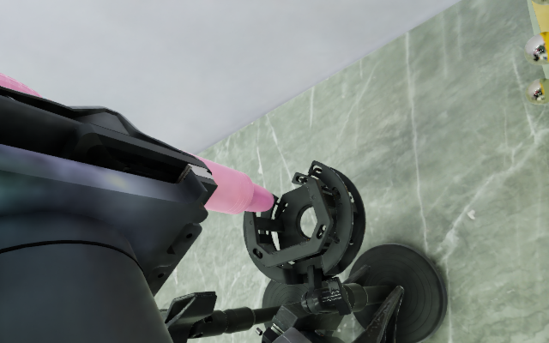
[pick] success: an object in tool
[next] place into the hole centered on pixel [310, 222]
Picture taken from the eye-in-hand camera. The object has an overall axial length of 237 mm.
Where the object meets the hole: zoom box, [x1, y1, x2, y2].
[210, 120, 360, 270]
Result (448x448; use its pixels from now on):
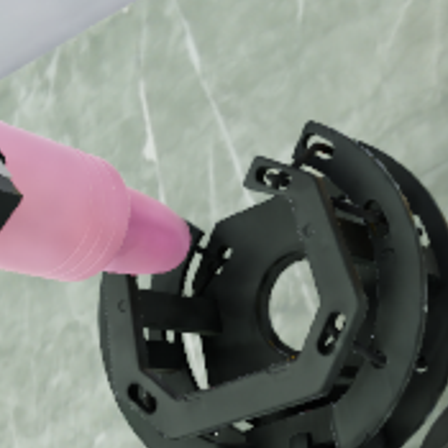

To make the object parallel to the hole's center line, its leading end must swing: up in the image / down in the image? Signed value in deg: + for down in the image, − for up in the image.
-1

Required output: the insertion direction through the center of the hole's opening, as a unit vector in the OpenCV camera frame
[0.59, 0.22, 0.78]

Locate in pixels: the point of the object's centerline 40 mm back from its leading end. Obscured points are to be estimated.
(69, 215)

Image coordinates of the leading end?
(168, 243)

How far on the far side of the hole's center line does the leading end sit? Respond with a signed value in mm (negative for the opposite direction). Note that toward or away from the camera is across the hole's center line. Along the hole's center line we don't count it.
17.9

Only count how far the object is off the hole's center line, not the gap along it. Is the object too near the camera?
No

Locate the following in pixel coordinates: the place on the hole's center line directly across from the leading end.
(212, 286)

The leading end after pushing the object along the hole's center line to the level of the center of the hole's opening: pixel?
(257, 265)

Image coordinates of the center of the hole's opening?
(299, 305)

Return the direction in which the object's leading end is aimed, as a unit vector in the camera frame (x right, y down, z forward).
[0.59, 0.23, 0.77]

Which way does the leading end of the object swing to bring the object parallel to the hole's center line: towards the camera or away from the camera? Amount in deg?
0 degrees

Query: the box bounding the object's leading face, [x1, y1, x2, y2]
[144, 213, 192, 272]
